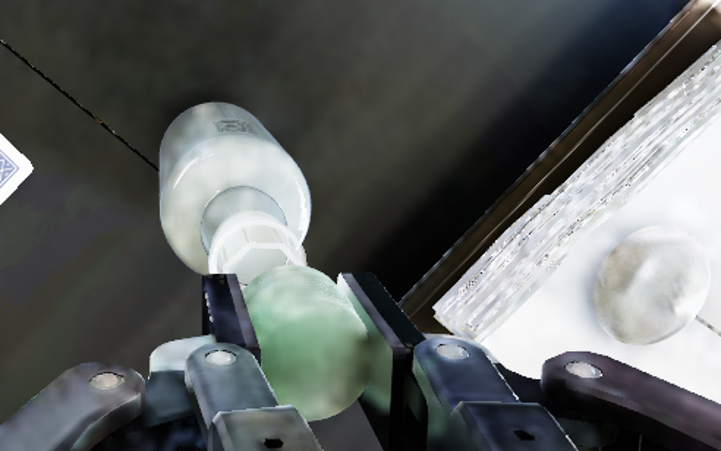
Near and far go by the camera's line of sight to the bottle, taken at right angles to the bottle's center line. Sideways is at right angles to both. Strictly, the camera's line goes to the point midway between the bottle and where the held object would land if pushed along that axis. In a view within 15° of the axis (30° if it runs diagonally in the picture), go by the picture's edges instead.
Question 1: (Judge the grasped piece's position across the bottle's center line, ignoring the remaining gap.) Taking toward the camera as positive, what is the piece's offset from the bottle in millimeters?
-4.1 mm
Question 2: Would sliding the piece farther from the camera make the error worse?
Yes
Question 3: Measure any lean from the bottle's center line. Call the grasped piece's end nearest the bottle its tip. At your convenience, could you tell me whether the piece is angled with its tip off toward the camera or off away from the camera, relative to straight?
Toward
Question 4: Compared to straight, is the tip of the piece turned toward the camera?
Yes
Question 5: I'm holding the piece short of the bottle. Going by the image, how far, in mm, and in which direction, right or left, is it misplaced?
2.3 mm, right
